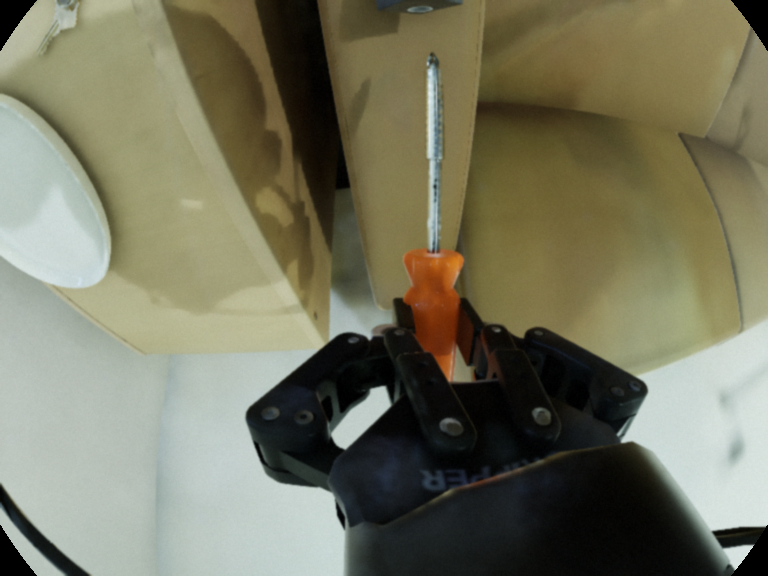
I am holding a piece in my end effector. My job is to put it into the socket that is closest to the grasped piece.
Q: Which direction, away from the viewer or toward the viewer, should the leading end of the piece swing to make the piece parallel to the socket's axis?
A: toward

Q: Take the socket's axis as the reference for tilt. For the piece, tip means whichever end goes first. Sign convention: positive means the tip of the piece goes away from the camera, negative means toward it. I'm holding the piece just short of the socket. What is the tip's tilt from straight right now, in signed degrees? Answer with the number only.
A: 20

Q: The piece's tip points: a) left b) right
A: b

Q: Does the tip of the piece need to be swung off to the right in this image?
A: No.

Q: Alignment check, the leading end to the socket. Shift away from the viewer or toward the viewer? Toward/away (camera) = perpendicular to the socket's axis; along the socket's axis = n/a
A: away
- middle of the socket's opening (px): [420, 9]
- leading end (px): [432, 52]
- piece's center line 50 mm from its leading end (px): [434, 144]
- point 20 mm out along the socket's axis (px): [424, 43]
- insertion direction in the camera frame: [-0.11, -0.80, -0.60]
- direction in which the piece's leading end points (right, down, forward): [-0.01, -0.96, -0.29]
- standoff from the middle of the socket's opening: 26.4 mm
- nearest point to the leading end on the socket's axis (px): [425, 54]
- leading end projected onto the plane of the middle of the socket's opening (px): [427, 5]
